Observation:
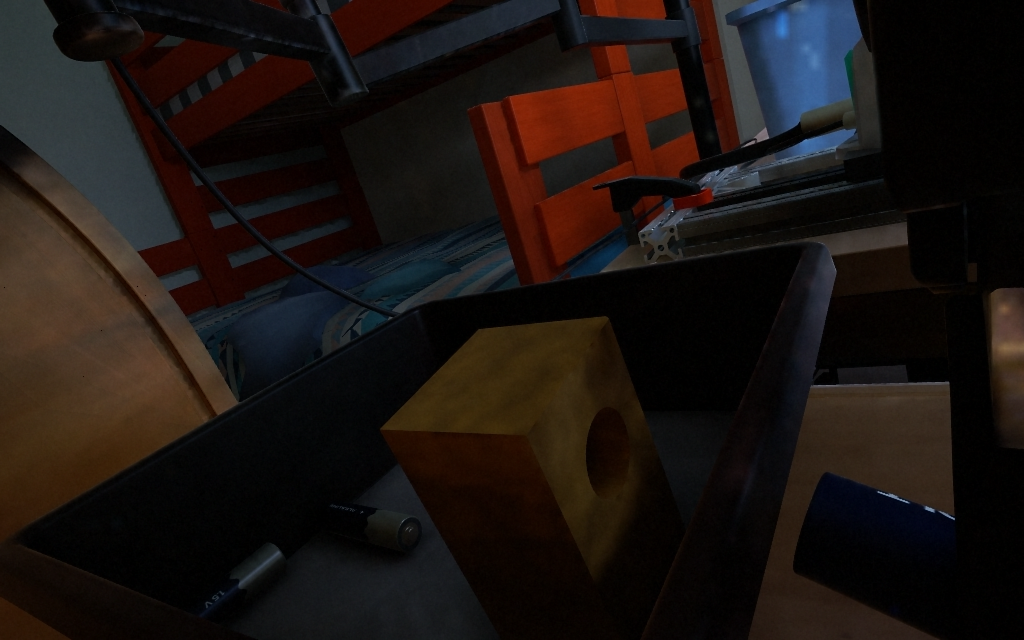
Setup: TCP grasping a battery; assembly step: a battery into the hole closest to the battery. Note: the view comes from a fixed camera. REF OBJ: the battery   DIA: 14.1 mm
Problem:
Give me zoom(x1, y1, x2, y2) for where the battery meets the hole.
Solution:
zoom(404, 20, 1024, 640)
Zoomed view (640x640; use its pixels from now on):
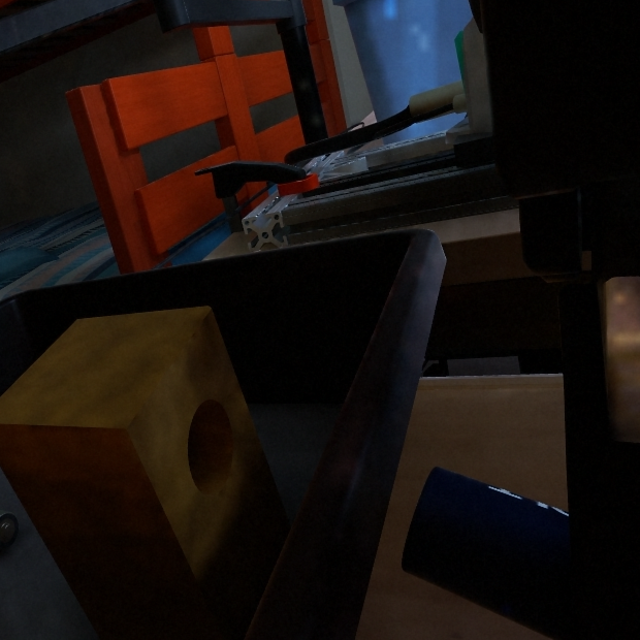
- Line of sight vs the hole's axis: 62°
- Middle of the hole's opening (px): (211, 447)
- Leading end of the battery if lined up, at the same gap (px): (411, 458)
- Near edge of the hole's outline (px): (187, 443)

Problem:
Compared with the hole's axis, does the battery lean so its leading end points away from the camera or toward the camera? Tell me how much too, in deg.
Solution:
5° toward

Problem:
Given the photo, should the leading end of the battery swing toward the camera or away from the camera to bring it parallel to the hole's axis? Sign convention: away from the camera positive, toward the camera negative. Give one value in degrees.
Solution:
5

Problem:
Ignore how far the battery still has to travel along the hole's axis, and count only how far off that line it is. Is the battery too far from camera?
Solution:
Yes

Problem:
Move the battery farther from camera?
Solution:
No
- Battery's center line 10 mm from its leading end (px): (507, 553)
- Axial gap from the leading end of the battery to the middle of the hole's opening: 29 mm
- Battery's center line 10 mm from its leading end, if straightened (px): (510, 527)
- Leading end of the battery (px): (418, 517)

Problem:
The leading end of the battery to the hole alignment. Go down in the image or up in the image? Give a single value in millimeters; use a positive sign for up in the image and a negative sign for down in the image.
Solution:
7

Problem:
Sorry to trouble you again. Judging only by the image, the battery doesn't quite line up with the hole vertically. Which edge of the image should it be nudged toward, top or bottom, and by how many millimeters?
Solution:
Top, 7 mm
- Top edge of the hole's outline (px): (213, 399)

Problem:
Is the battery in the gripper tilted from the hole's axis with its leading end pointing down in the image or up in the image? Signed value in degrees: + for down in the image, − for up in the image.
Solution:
-18

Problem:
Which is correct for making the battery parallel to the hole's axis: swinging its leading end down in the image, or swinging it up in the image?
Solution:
Down
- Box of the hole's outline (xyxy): [187, 399, 233, 496]
